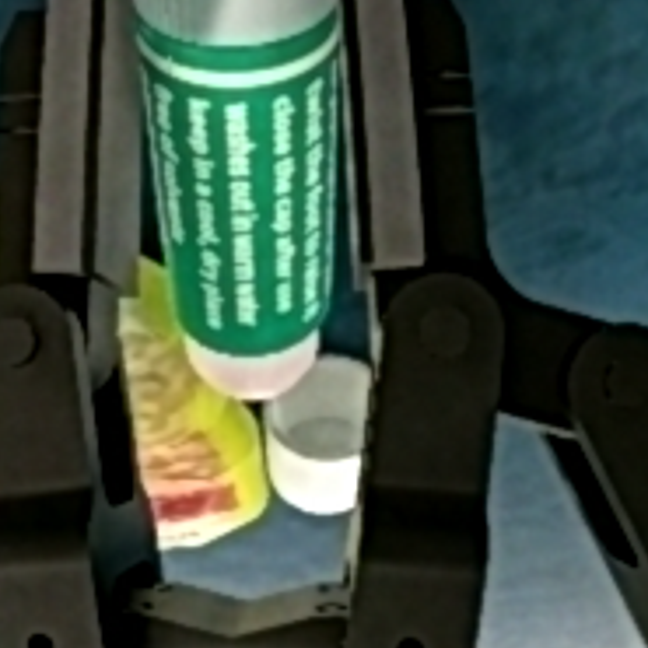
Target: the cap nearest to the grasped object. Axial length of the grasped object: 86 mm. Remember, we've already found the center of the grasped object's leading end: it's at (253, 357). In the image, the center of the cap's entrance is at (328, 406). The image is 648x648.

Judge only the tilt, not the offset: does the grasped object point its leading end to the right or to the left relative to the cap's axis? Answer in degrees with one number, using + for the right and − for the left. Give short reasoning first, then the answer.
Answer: Leading end at (253, 357)
50 mm back along its center line: (243, 134)
If it were straight, that would be at (241, 147)
The difference has a component of 0.7 px to the right
At about 7.18 px/mm, that's 0.7 / 7.18 = 0.1 mm
Its rear end leans asin(0.1 / 50) = 0° that way
So: 0
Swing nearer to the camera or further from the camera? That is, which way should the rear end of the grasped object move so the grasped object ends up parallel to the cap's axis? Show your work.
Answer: If it were straight, the grasped object would be seen about 35° from end-on
It's seen about 38° from end-on
Its rear end leans 38 - 35 = 3° further from the camera, so its leading end points nearer to the camera
So: Nearer
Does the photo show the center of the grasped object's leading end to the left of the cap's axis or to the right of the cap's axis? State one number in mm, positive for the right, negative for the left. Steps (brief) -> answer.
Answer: Leading end at (253, 357), cap at (328, 406)
Gap along the axis ≈ 29.9 mm
Pushed straight in, it lands at (257, 442)
Its miss has a component of 70.7 px to the left
Scale that way ≈ 4.99 px/mm
Offset = 70.7 / 4.99 = 14.2 mm
So: -14.2
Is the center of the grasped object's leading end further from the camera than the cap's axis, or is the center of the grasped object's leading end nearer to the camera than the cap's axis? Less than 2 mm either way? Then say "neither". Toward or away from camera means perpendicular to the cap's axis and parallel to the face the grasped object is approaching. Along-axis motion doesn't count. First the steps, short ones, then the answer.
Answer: Leading end at (253, 357), cap at (328, 406)
Gap along the axis ≈ 29.9 mm
Pushed straight in, it lands at (257, 442)
Its miss has a component of 36.3 px nearer to the camera
Scale that way ≈ 4.2 px/mm
Offset = 36.3 / 4.2 = 8.6 mm
So: Nearer
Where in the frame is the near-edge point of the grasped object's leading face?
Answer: (251, 401)
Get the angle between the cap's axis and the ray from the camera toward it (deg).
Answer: 32
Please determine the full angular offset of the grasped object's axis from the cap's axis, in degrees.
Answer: 3
